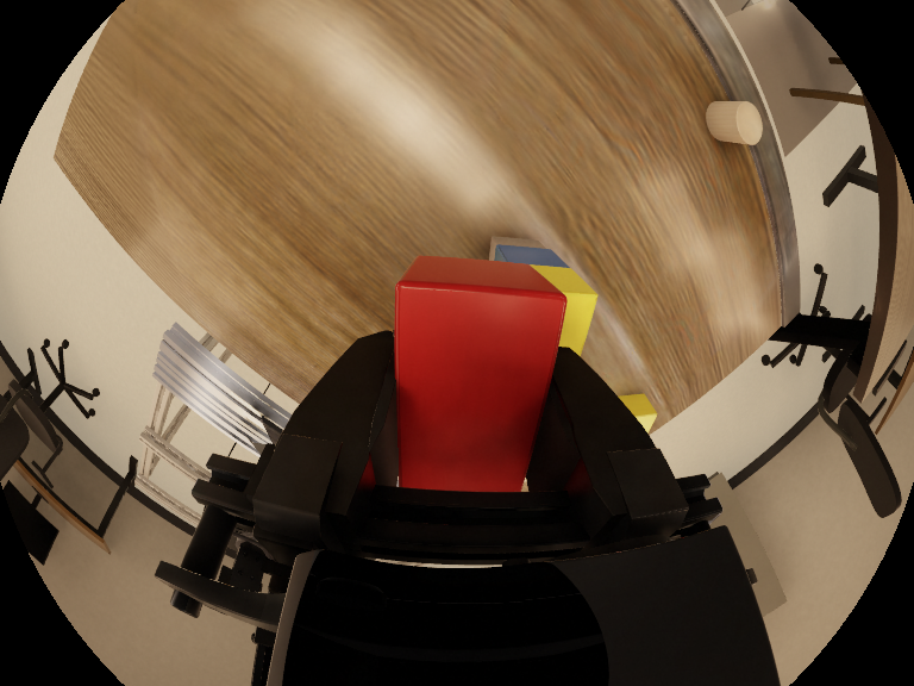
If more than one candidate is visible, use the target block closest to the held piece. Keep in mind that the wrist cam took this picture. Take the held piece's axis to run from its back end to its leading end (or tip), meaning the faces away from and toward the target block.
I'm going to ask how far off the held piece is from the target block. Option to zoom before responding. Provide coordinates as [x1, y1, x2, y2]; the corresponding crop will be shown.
[190, 30, 680, 520]
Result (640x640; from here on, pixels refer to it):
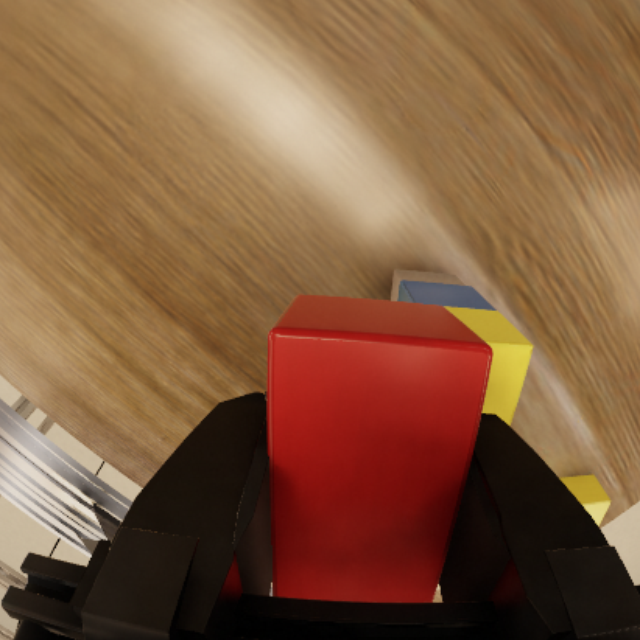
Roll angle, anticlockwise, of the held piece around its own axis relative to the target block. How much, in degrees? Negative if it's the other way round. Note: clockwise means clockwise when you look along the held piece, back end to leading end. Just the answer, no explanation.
-1
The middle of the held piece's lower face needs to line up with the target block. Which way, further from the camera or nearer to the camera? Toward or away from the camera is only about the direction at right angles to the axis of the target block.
Further
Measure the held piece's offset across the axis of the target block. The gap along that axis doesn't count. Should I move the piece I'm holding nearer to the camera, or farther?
I should move it farther.
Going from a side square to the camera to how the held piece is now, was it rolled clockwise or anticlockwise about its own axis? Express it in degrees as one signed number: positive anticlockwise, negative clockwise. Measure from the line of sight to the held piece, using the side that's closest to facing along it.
-8
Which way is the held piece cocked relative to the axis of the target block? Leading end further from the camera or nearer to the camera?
Further
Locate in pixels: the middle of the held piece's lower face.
(358, 436)
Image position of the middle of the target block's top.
(465, 434)
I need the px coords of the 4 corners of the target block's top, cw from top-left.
(434, 337), (536, 345), (486, 504), (403, 506)
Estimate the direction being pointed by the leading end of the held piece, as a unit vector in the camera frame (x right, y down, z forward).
[-0.01, -0.40, 0.92]
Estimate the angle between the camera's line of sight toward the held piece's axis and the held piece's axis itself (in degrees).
27
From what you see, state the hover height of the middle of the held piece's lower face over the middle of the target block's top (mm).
23.9
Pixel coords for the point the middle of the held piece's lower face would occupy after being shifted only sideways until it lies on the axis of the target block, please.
(489, 487)
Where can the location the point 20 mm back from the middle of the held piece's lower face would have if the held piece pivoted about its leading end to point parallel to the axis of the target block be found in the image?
(366, 500)
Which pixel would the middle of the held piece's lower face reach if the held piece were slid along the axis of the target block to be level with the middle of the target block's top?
(352, 383)
